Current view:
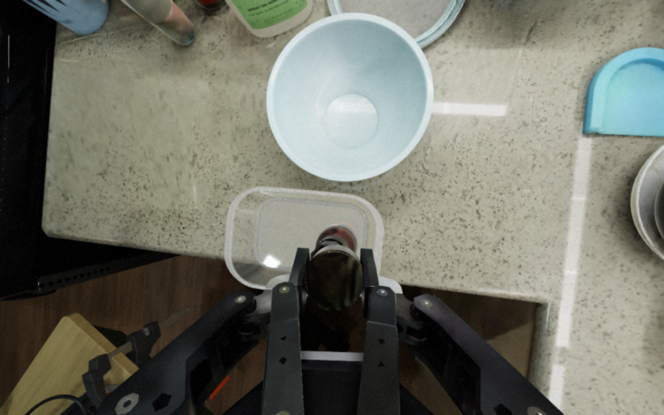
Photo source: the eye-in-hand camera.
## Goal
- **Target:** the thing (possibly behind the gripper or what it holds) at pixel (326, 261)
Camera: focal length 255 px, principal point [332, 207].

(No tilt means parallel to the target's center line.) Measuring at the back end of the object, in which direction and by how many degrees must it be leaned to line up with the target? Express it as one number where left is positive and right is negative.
+4.7°
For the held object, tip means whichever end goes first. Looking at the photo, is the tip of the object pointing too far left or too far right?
It's pointing too far left.
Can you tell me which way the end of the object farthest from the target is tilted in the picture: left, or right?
Right
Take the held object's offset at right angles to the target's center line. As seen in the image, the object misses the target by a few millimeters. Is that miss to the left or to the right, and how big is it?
To the right, 12 mm
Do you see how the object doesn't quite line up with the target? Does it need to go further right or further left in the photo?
It needs to go further left.
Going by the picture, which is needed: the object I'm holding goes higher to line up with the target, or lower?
lower
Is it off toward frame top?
Yes
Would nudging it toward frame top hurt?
Yes
